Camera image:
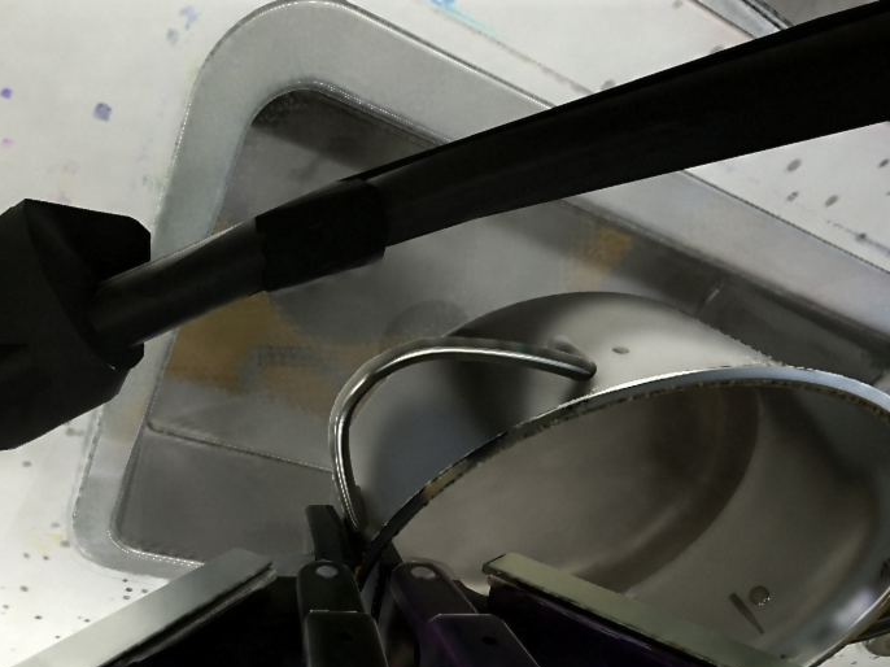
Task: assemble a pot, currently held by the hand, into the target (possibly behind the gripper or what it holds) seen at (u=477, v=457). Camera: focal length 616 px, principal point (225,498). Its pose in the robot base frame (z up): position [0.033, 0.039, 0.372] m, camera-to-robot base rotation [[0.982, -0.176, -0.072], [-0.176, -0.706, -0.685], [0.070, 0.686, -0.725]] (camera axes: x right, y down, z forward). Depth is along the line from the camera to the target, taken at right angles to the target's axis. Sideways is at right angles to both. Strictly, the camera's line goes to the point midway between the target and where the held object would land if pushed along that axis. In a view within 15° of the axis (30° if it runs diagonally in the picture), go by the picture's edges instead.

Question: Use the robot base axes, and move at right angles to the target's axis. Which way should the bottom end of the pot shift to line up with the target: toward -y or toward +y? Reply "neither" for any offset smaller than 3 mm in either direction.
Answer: -y
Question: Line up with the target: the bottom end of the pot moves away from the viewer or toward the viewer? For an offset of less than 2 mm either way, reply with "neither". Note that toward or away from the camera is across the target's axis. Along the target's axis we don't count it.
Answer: Away
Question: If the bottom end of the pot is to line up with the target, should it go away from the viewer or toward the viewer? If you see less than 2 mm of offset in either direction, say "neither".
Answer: Away
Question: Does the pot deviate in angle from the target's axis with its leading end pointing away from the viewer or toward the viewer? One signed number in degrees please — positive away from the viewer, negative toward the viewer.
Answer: +6.0
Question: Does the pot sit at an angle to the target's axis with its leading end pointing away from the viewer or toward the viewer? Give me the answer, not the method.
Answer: Away
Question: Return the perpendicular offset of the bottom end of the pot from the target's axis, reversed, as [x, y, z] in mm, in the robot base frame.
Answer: [-4.1, -10.0, 0.0]
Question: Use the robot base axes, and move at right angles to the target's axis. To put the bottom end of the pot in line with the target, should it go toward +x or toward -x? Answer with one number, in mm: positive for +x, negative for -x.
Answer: -4.1
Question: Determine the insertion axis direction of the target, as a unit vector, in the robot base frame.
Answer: [0.00, 0.00, -1.00]
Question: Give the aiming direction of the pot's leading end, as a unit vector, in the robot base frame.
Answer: [0.04, -0.09, -0.99]
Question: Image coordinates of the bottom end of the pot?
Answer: (513,466)
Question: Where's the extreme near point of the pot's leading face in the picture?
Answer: (442,343)
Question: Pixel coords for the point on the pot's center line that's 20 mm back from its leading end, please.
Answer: (539,506)
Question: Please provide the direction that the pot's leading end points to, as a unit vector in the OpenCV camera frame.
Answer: [-0.01, -0.62, 0.78]
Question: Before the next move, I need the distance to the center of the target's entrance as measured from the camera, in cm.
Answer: 23.0 cm
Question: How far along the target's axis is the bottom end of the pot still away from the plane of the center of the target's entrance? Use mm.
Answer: 17.1 mm
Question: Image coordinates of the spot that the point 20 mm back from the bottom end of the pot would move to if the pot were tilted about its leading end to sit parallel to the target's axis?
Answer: (541,510)
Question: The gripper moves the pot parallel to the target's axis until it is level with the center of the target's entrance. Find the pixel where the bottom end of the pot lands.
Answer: (492,433)
